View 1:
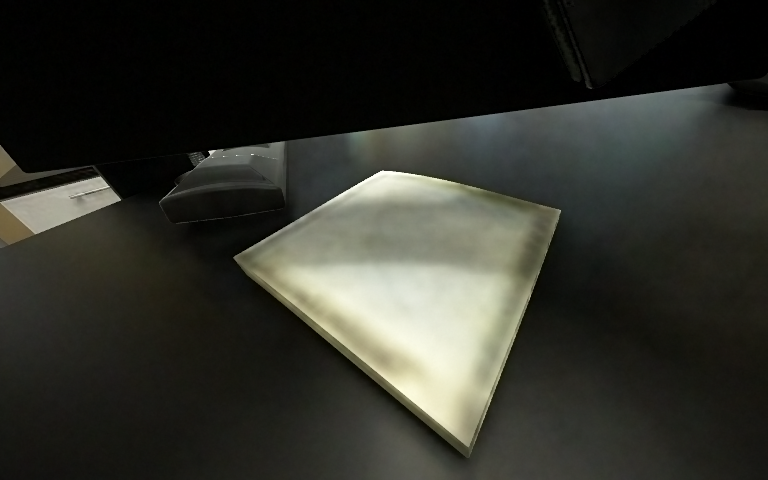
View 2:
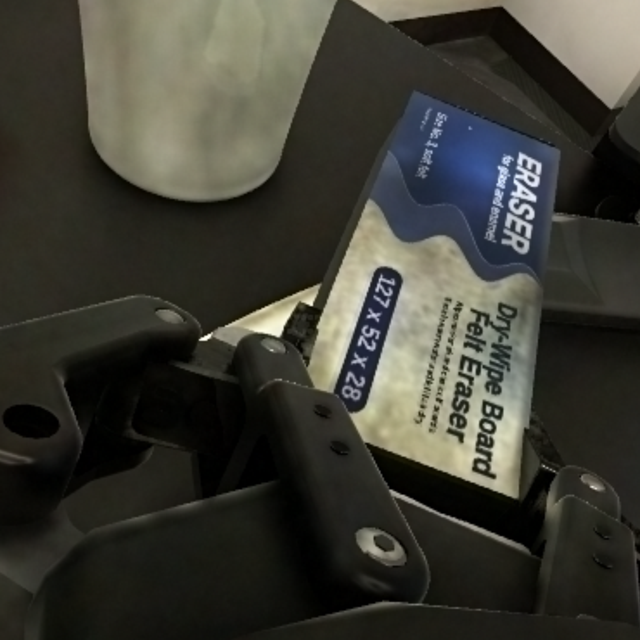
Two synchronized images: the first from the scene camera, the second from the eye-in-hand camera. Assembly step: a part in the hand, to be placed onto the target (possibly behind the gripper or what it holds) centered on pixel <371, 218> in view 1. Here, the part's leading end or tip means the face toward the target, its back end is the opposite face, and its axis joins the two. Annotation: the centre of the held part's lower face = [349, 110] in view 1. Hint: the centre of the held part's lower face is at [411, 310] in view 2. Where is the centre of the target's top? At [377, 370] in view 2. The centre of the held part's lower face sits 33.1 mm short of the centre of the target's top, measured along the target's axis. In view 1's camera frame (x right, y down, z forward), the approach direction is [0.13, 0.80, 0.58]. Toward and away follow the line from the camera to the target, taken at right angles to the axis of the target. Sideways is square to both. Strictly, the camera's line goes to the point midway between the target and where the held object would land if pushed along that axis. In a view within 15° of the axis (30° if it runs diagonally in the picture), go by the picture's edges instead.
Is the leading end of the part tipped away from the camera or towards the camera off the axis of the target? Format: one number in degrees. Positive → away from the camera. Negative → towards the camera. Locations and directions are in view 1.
1
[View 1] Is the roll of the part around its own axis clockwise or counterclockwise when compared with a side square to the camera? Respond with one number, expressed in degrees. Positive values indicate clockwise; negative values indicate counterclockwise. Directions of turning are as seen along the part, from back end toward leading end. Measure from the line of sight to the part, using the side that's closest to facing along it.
11
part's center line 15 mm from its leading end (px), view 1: [335, 34]
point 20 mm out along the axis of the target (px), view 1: [360, 160]
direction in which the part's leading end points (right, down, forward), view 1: [0.13, 0.79, 0.60]
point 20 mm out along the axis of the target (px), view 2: [397, 336]
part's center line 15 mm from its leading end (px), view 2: [429, 278]
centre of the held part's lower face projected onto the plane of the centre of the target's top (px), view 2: [377, 369]
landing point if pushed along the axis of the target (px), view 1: [370, 218]
